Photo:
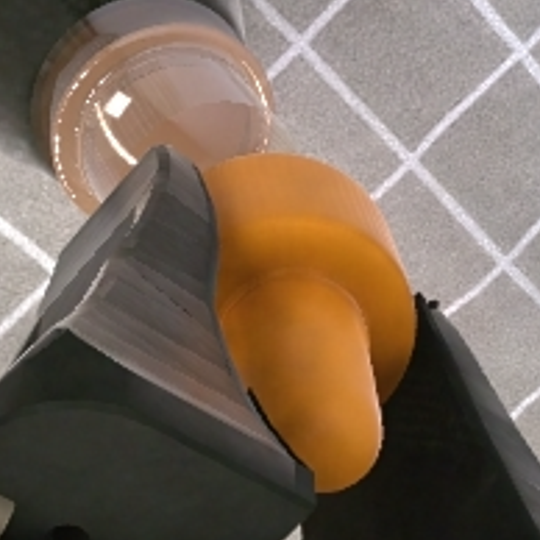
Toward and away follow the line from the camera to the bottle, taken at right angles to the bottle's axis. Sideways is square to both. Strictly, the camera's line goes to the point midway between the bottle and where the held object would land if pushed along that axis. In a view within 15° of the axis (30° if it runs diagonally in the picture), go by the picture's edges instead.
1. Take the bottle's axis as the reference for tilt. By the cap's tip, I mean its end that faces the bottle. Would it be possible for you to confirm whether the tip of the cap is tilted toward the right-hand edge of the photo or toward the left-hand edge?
It is tilted toward the right-hand edge.
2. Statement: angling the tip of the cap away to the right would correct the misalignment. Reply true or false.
false
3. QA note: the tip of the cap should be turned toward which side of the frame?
Left
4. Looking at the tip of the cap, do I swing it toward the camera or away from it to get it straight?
Toward
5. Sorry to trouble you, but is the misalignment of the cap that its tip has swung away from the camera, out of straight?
Yes
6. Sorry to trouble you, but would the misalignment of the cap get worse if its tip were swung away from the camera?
Yes
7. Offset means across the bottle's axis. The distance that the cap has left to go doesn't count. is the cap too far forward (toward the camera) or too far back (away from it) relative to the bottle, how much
too far back, 3 mm
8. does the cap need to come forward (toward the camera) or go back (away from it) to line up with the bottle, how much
forward, 3 mm
